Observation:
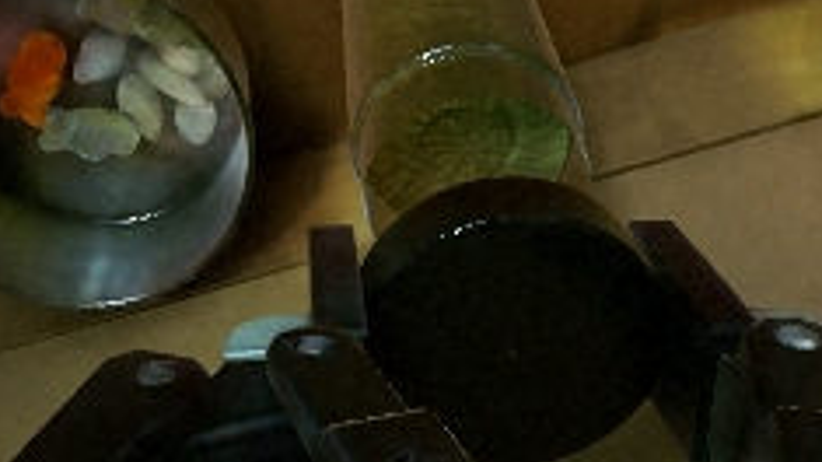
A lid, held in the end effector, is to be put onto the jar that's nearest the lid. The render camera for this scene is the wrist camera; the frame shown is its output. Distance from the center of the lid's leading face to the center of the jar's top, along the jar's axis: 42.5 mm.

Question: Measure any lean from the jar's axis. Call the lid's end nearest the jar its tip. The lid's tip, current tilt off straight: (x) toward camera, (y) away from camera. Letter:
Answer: y
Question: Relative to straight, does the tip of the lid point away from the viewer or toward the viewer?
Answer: away
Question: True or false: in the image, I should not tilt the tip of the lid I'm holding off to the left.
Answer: True
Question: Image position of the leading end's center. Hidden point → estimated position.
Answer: [497, 306]
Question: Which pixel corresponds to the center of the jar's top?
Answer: [466, 152]
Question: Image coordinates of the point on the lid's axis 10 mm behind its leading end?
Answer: [509, 344]
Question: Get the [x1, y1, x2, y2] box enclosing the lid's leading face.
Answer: [351, 174, 645, 421]
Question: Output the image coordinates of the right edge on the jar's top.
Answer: [568, 130]
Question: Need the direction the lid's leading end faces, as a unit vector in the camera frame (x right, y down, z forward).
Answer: [0.02, -0.47, 0.88]
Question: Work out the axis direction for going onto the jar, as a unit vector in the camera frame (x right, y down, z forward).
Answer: [0.03, -0.60, 0.80]
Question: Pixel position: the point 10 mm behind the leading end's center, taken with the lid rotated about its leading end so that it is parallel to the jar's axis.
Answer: [507, 352]
